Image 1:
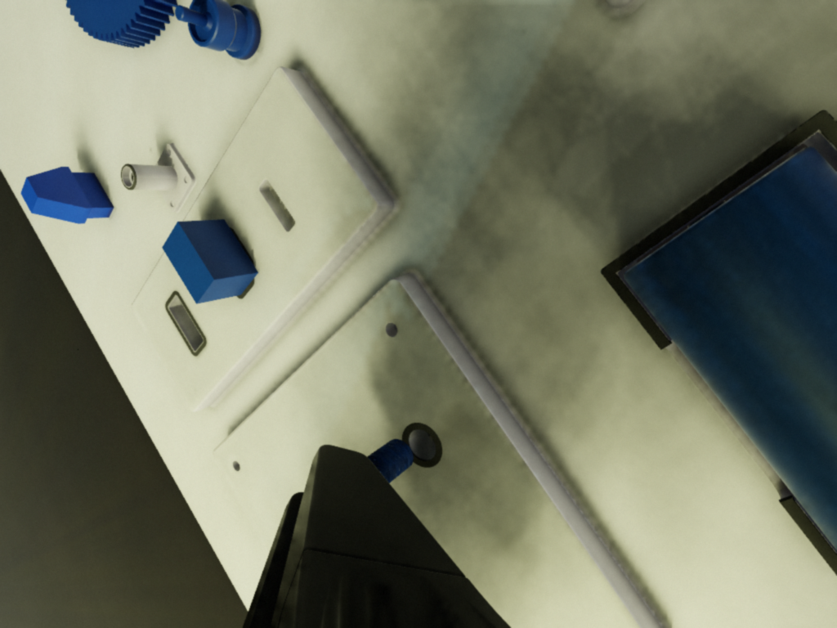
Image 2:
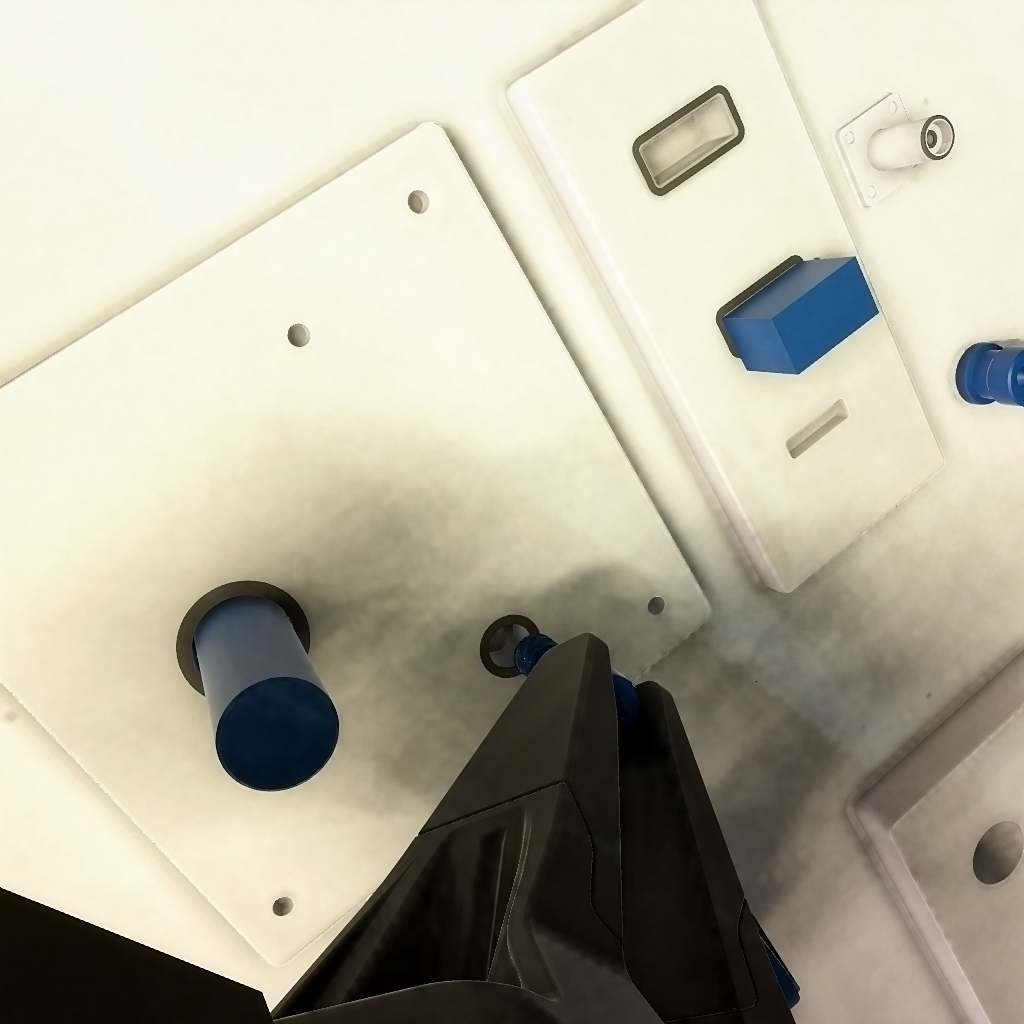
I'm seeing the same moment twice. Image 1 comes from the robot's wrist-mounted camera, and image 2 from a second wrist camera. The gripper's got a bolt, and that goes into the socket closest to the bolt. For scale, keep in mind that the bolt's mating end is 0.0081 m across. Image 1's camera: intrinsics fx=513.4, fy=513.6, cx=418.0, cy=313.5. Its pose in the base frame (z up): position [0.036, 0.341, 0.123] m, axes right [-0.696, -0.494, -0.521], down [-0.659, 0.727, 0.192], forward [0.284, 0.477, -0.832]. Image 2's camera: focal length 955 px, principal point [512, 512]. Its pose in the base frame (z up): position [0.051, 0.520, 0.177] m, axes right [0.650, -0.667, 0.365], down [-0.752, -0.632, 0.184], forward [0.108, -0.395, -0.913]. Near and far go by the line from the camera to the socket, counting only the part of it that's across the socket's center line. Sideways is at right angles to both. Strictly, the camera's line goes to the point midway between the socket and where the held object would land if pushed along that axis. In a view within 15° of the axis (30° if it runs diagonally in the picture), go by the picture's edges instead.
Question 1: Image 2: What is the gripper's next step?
Move the bolt 1.2 mm left and 1.2 mm down in the image. Then push it straight in.
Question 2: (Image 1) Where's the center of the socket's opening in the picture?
[421, 445]
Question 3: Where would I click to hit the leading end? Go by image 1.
[400, 453]
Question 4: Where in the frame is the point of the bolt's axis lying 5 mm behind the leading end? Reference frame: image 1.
[388, 461]
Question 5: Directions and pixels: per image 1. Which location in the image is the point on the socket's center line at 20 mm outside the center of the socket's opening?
[377, 479]
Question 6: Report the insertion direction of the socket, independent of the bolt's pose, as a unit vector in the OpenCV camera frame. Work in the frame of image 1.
[0.52, -0.19, 0.83]
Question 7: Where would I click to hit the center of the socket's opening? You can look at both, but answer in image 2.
[510, 646]
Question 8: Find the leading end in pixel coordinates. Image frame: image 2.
[533, 653]
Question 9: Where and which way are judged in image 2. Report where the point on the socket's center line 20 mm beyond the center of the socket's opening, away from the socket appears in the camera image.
[553, 683]
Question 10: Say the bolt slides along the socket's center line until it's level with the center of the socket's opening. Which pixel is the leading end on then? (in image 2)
[516, 639]
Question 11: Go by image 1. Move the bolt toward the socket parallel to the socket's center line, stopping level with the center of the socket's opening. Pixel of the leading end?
[417, 440]
